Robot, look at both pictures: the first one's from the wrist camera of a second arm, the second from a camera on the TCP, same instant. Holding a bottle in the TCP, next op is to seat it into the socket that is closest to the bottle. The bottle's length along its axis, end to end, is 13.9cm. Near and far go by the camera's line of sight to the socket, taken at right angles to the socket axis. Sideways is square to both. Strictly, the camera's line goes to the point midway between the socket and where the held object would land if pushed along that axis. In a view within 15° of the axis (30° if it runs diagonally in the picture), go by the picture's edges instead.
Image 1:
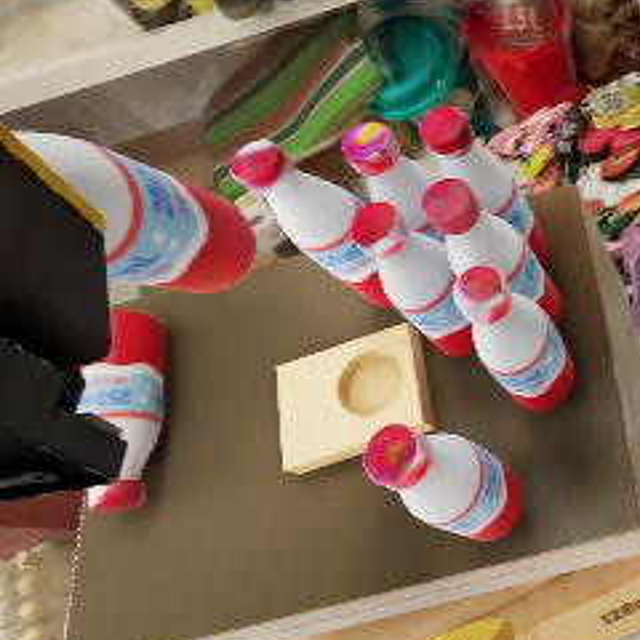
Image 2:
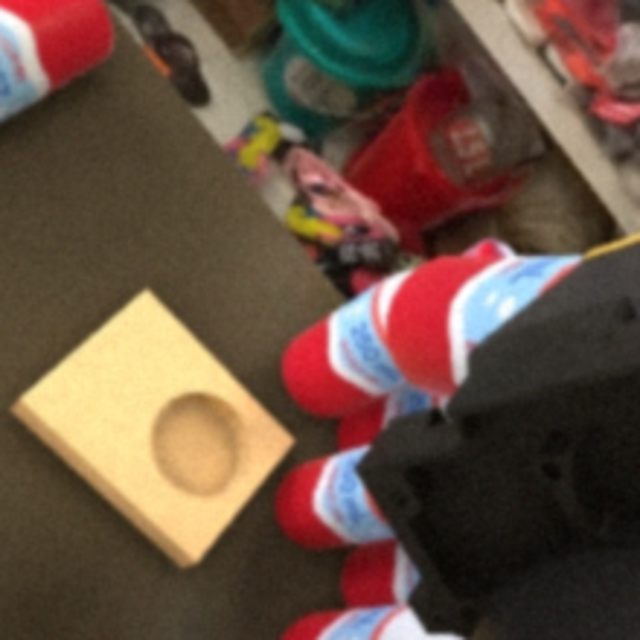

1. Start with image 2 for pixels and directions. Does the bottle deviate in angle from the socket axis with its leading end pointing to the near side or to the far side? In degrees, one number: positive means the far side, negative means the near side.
+22

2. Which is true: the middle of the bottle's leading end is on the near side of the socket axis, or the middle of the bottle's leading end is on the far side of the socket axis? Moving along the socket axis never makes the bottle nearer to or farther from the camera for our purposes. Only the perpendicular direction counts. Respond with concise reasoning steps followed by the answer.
Image 2: leading end at [443, 325], socket at [202, 443]
Image 1: leading end at [206, 244], socket at [369, 382]
Let g be the gap along the axis, d the offset away from image 2's camera, and s the offset downward in image 2
s ≈ 5.4 mm
In image 2 it looks 87.6 mm out along the axis: 0.47 g + 0.88 d - 0.01 s = 87.6
In image 1 it looks -22.9 mm across the axis (down is positive): -0.9 d - 0.44 s = -22.9
Solving: g = 143.8 mm, d = 22.8 mm
Answer: Far side
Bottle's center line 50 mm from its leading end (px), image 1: [131, 223]
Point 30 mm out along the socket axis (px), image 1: [341, 368]
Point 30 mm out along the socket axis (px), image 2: [232, 426]
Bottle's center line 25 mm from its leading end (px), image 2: [481, 330]
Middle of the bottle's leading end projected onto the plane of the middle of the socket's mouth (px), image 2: [247, 432]
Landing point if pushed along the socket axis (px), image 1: [382, 350]

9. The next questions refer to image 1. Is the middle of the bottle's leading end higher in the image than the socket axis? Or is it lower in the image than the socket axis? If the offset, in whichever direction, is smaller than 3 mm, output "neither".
Higher
